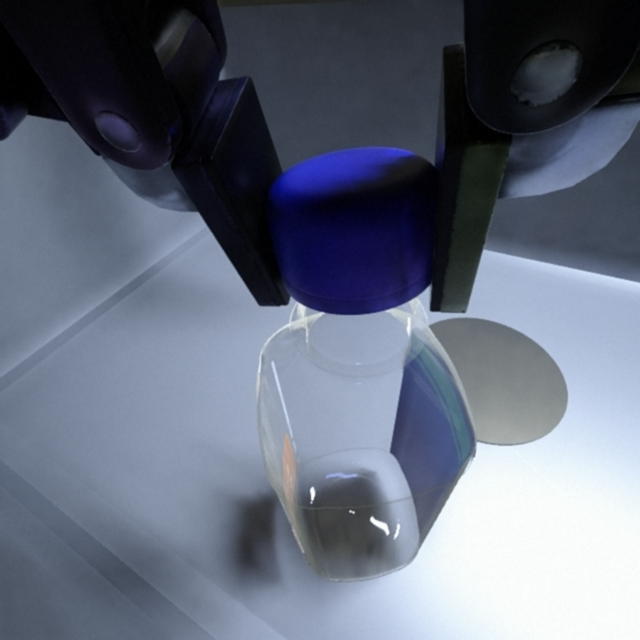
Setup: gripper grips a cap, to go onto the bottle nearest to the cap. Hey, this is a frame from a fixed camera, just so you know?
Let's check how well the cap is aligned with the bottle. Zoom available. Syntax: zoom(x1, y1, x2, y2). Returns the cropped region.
zoom(200, 150, 530, 480)
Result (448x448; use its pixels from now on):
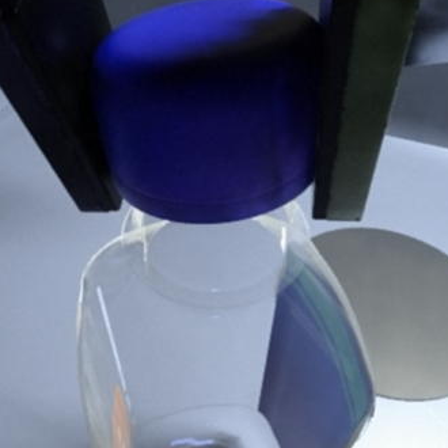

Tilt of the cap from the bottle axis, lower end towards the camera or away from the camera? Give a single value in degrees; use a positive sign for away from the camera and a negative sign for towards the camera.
-4

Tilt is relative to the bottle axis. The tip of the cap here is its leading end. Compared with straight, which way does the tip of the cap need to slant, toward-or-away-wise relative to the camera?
Away from the camera

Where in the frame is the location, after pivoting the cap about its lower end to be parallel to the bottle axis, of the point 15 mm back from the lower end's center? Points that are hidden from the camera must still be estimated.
(215, 64)

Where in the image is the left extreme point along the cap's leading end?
(114, 167)

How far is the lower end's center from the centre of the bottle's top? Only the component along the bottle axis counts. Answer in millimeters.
15 mm

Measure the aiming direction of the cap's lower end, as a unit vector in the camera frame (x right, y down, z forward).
[0.15, 0.75, 0.65]

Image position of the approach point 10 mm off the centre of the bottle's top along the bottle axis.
(214, 176)

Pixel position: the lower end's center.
(214, 159)

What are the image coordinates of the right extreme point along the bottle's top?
(303, 222)

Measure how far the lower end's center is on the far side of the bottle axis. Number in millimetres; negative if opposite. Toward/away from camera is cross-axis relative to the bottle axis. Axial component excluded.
-2

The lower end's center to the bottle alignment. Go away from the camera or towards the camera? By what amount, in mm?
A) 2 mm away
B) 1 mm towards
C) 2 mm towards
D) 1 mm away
A

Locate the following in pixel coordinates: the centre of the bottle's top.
(214, 221)

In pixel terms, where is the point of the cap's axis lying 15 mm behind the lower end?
(205, 61)

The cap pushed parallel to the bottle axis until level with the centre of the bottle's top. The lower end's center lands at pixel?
(213, 228)
